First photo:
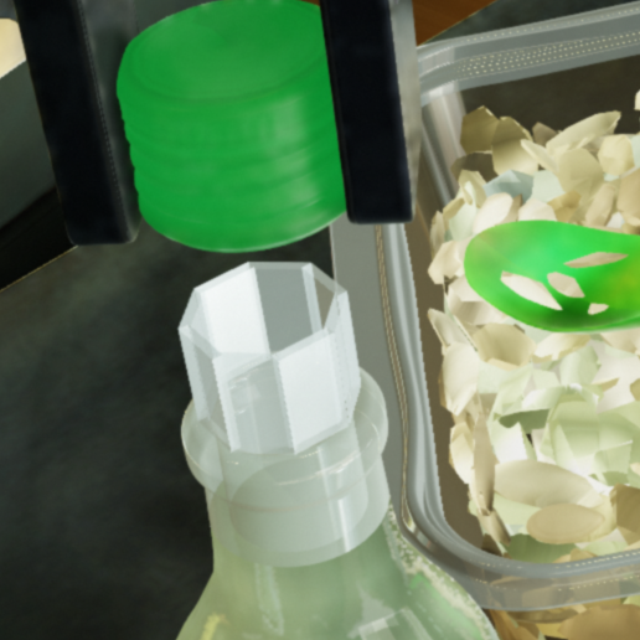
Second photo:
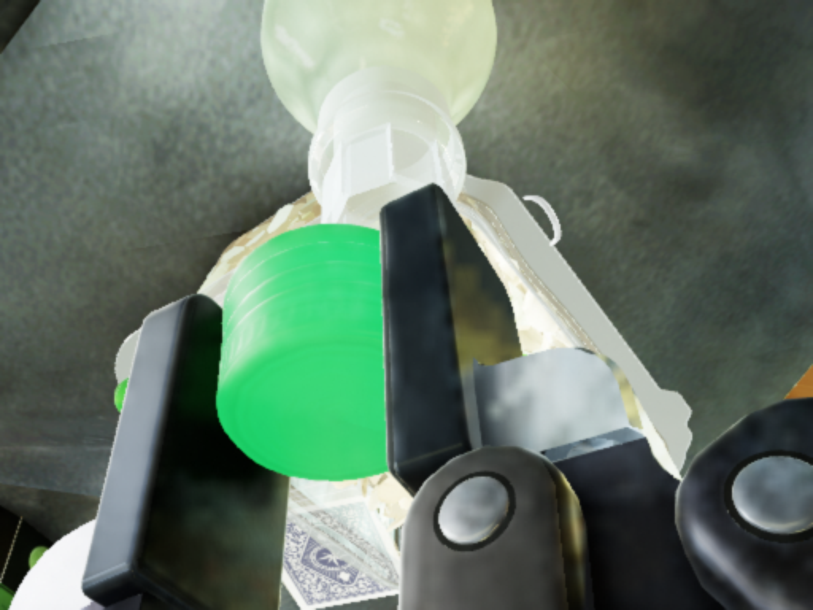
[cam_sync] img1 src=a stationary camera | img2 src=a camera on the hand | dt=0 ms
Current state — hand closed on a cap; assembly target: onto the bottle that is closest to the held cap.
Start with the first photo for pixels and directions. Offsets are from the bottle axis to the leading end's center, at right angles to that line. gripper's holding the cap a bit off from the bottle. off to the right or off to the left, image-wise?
to the right
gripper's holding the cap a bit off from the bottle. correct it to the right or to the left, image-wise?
to the left
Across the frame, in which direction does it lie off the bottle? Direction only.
right
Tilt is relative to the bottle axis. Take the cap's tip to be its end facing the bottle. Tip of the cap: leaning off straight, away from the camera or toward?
Toward
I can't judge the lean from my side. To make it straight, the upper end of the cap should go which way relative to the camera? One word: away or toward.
toward
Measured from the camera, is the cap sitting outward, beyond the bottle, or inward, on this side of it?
Inward
